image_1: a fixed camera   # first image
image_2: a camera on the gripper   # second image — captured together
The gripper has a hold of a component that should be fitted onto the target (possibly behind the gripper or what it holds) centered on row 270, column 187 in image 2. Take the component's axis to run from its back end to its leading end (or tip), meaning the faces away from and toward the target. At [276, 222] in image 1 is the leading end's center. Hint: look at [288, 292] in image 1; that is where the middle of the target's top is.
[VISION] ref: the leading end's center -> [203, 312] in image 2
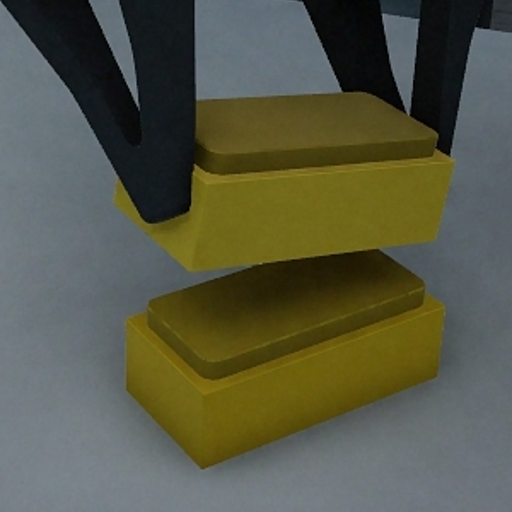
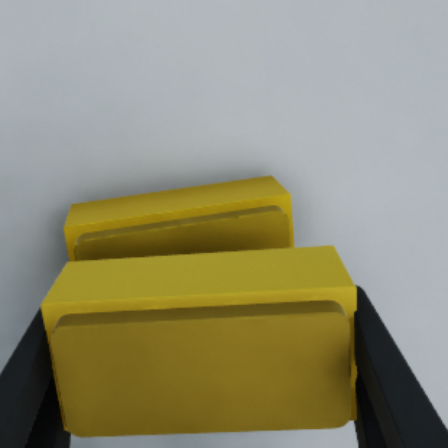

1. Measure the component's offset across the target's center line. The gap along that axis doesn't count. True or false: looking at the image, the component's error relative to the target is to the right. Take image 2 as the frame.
True

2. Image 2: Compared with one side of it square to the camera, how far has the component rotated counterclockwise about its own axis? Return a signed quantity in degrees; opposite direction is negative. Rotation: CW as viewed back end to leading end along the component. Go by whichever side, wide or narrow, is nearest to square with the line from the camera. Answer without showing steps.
7

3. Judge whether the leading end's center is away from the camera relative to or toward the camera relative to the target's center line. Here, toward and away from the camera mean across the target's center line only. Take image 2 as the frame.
Away

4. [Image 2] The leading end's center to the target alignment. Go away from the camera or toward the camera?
Toward

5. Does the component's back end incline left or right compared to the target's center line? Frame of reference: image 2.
Left
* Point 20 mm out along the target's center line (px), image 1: [293, 212]
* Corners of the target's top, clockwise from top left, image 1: [139, 300], [356, 231], [434, 285], [207, 365]
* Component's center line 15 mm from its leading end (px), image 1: [290, 158]
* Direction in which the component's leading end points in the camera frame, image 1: [-0.16, 0.93, 0.34]
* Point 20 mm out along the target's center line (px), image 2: [197, 309]
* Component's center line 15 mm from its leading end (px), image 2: [201, 351]
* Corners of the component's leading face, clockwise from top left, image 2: [66, 261], [334, 244], [336, 361], [85, 373]
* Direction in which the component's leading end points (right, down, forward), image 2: [0.05, -0.26, 0.96]
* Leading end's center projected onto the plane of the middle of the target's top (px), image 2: [194, 280]
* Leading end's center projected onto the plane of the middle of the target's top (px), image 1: [273, 287]
